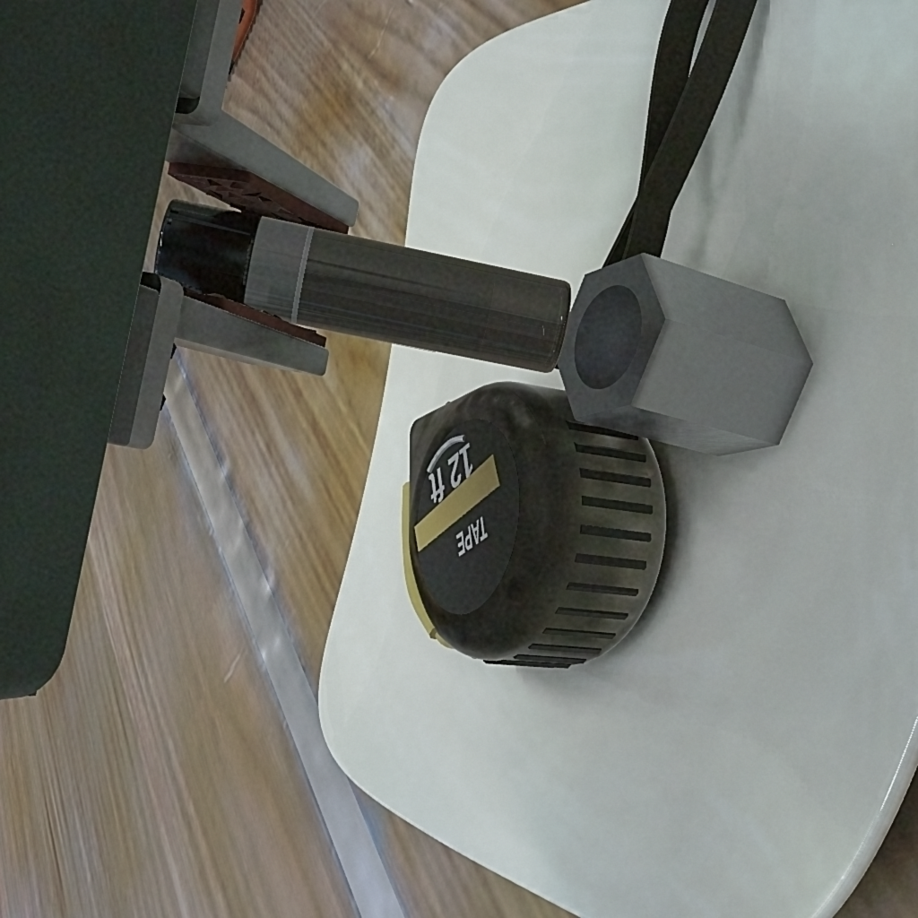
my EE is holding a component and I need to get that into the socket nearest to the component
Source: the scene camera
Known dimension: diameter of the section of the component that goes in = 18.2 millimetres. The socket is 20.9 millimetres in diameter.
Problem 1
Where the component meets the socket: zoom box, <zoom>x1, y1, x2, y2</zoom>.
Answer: <zoom>230, 50, 760, 580</zoom>
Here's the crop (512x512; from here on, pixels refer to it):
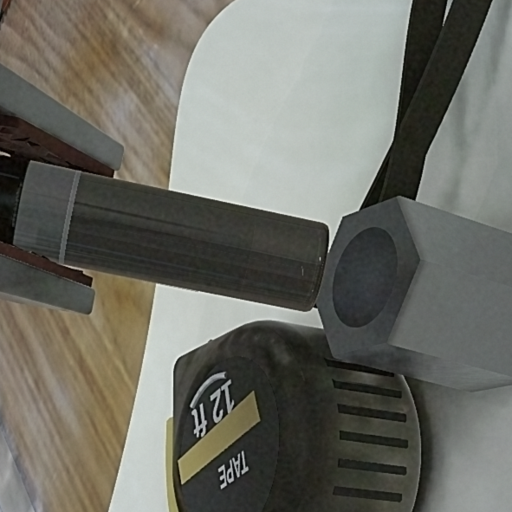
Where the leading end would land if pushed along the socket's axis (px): (363, 281)
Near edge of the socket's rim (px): (393, 285)
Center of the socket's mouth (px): (363, 277)
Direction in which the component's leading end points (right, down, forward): [0.98, 0.19, 0.08]
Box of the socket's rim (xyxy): [332, 227, 397, 327]
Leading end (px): (319, 268)
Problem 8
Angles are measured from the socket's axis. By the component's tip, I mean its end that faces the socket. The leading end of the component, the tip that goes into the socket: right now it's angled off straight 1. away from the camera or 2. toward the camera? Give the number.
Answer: 2
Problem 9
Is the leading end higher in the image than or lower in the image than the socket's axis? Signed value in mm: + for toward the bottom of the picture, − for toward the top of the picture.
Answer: +0.8
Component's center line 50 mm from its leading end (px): (72, 218)
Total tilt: 27°
